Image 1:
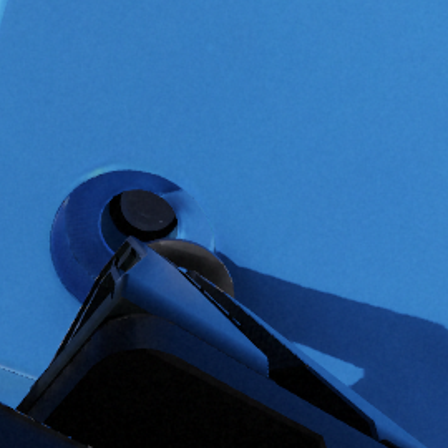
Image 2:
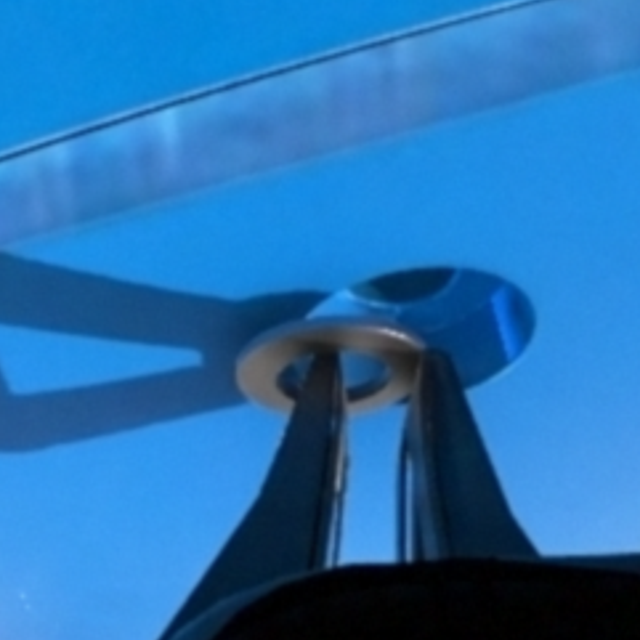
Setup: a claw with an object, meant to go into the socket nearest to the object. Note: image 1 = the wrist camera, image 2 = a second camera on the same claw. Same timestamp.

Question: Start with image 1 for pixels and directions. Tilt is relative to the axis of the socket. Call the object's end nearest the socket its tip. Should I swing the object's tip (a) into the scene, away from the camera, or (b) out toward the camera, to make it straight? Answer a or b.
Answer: b

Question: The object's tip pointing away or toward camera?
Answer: away

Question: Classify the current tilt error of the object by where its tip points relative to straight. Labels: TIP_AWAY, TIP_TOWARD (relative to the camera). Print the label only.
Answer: TIP_AWAY

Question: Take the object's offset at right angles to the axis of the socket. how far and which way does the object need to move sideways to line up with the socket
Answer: 11.8 mm left

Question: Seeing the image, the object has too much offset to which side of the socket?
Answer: The right

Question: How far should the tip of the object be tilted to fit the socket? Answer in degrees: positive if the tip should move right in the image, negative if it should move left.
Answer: +2.4°

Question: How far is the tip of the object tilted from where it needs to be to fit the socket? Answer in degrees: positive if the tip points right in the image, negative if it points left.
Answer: -2.4°

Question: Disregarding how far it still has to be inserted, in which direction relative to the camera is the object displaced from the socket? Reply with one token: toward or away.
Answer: away
